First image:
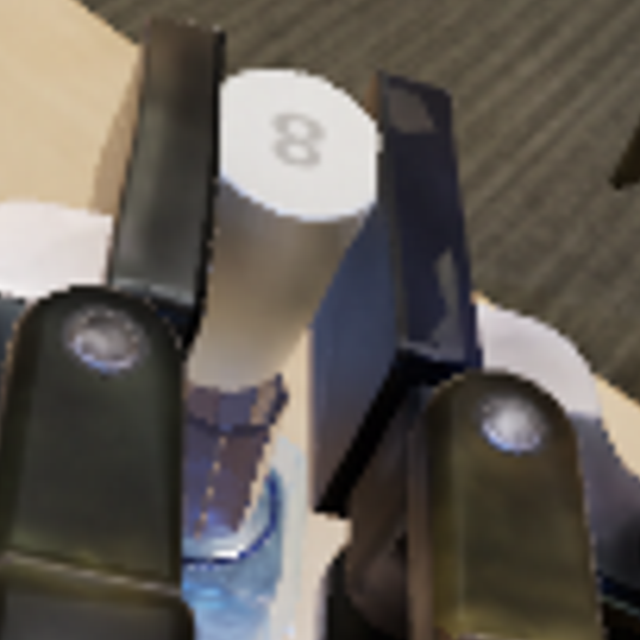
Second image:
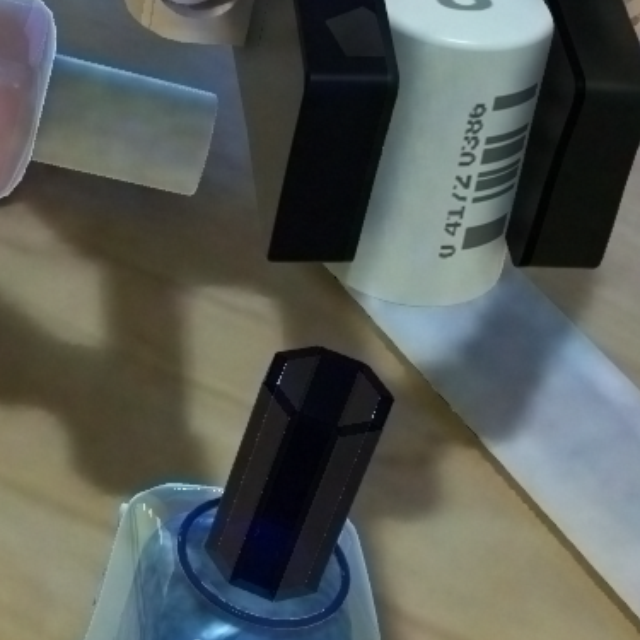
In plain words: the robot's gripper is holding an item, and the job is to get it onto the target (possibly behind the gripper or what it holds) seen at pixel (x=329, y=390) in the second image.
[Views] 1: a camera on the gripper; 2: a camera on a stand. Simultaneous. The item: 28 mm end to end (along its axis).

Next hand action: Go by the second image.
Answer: Swing the item's upper end 8 degrees to the right, pivoting on its leading end. Shift the item 2.2 mm to the left and 3.5 mm nearer to the camera. Then slide it straight on.
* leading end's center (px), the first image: (213, 314)
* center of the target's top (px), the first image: (227, 388)
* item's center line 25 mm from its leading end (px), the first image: (289, 158)
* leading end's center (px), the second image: (408, 252)
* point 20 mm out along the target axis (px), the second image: (391, 230)
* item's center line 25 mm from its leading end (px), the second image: (455, 19)
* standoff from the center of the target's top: 16.1 mm
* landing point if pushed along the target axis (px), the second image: (358, 378)
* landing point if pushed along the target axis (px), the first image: (194, 401)
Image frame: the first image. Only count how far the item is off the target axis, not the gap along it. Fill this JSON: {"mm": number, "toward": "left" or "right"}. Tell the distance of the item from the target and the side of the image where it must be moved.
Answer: {"mm": 3.1, "toward": "right"}
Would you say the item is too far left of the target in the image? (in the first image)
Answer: Yes
